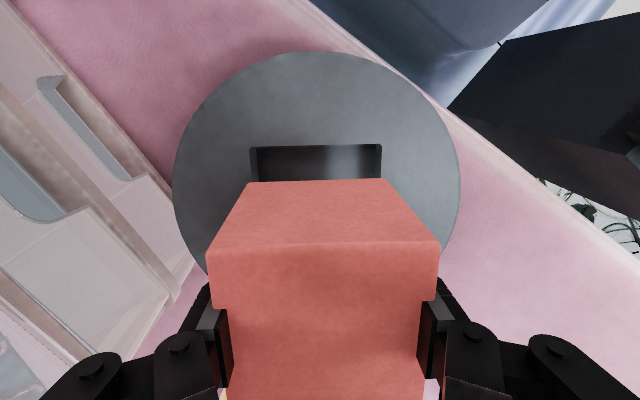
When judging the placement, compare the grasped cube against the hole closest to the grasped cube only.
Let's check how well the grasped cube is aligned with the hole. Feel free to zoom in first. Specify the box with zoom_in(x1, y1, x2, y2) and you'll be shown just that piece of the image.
zoom_in(120, 70, 440, 390)
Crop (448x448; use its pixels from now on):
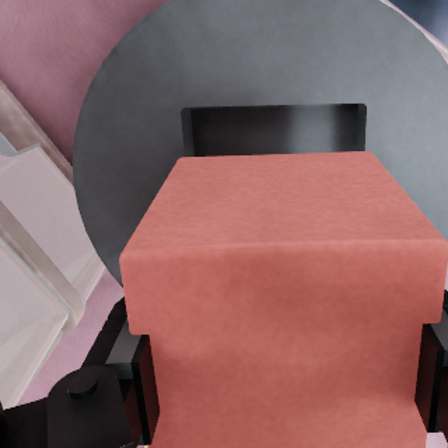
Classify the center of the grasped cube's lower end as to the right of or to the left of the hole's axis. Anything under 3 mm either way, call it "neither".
neither
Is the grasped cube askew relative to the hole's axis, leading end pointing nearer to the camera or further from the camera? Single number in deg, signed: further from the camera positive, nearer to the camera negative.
1.1
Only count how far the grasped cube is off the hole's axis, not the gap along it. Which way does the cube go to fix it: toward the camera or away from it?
Toward the camera, 9.0 mm.
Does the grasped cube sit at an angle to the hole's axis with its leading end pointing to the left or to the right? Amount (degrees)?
1.8° left
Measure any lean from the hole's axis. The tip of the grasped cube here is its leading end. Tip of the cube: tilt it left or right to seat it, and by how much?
Right by 1.8°
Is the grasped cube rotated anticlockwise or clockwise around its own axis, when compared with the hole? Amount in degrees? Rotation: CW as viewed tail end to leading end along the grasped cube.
0.1° anticlockwise
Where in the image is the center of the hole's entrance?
x=275, y=193
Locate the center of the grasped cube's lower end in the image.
x=277, y=242
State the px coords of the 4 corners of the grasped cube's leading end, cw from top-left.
x=176, y=156, x=372, y=149, x=364, y=316, x=194, y=323
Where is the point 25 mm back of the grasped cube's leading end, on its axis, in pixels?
x=280, y=277
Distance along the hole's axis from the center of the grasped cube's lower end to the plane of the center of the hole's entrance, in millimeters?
26.7 mm
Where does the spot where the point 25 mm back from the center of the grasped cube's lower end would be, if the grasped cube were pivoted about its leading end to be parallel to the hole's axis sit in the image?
x=278, y=279
